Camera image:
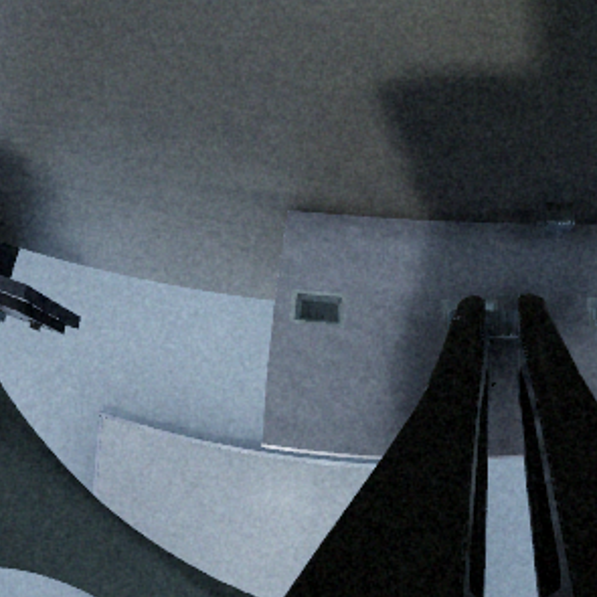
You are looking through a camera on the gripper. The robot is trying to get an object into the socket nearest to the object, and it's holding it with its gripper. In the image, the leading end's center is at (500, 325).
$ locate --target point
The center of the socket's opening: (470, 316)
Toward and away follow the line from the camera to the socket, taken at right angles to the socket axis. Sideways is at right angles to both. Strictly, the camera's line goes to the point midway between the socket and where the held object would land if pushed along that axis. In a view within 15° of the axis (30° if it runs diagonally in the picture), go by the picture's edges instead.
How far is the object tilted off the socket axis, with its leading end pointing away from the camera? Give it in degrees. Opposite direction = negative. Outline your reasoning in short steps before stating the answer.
Leading end at (500, 325)
10 mm back along its center line: (501, 325)
If it were straight, that would be at (509, 314)
The difference has a component of 12.7 px toward the camera
At about 4.6 px/mm, that's 12.7 / 4.6 = 2.8 mm
Its tail end leans asin(2.8 / 10) = 16° that way, so its leading end points away from the camera
Final answer: 16
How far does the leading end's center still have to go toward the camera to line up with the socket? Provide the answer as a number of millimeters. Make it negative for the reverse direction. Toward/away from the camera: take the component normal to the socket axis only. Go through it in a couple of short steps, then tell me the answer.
Leading end at (500, 325), socket at (470, 316)
Gap along the axis ≈ 15.2 mm
Pushed straight in, it lands at (490, 338)
Its miss has a component of 8.5 px toward the camera
Scale that way ≈ 3.75 px/mm
Offset = 8.5 / 3.75 = 2.3 mm
Final answer: -2.3
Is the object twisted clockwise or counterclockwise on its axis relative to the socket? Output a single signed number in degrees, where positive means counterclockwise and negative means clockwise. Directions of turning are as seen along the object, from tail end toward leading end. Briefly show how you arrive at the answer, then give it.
Across its leading end, its midline runs from (500, 338) to (501, 312)
Matched to the socket, that would run from (501, 338) to (500, 312)
So it's rolled about 2° clockwise
Final answer: -2
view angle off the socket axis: 16 degrees
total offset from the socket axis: 7.5 mm
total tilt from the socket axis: 16 degrees
